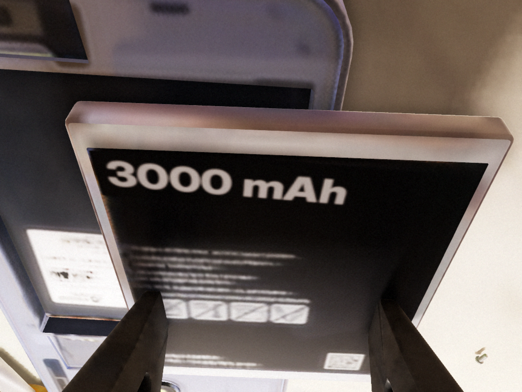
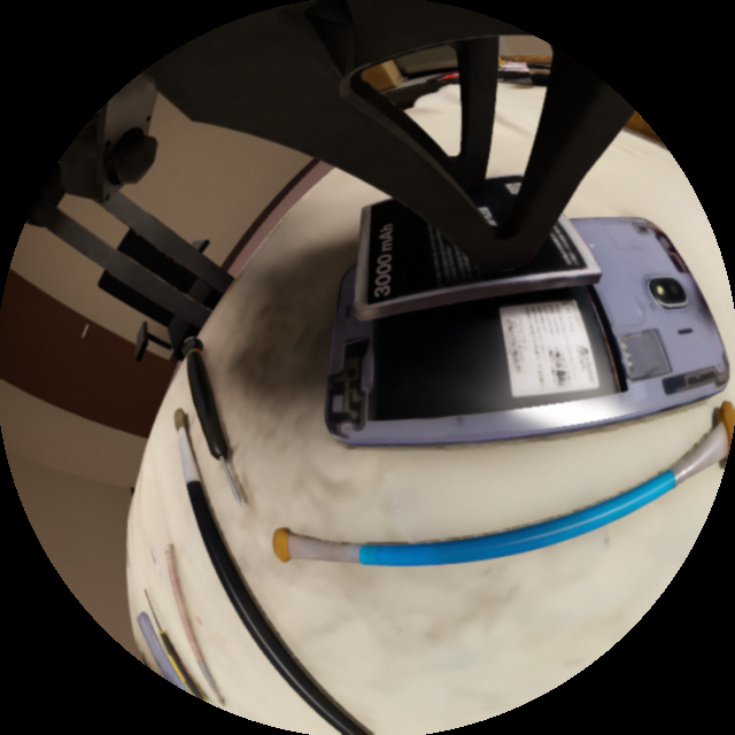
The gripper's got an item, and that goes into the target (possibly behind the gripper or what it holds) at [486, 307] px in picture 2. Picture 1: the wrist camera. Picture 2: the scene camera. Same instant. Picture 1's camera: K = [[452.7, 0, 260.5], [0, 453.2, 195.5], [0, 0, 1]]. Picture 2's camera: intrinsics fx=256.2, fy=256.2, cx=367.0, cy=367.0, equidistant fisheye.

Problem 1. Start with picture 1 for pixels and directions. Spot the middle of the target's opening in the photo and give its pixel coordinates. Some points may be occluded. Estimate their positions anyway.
(141, 242)
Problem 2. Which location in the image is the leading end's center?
(276, 271)
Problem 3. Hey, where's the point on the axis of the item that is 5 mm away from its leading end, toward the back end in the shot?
(275, 292)
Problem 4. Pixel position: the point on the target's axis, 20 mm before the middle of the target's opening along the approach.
(116, 322)
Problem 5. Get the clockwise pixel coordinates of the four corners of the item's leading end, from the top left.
(73, 99), (505, 115), (386, 365), (152, 355)
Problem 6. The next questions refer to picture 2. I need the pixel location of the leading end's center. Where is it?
(463, 232)
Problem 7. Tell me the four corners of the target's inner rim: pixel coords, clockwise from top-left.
(375, 262), (561, 226), (629, 392), (367, 422)
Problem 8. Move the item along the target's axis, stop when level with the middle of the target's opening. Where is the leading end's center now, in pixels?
(466, 246)
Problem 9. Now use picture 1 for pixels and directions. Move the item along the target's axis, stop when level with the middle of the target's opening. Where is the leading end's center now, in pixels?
(276, 246)
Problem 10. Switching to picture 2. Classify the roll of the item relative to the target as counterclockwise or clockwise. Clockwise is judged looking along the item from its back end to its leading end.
Counterclockwise
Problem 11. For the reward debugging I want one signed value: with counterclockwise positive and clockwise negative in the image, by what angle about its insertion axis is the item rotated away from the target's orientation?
2°
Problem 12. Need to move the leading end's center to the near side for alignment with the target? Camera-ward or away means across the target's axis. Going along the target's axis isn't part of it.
Yes
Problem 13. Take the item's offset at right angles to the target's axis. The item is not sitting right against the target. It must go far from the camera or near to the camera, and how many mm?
Near to the camera, by 29 mm.
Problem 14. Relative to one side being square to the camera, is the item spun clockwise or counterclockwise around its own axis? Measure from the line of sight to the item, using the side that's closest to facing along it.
Counterclockwise
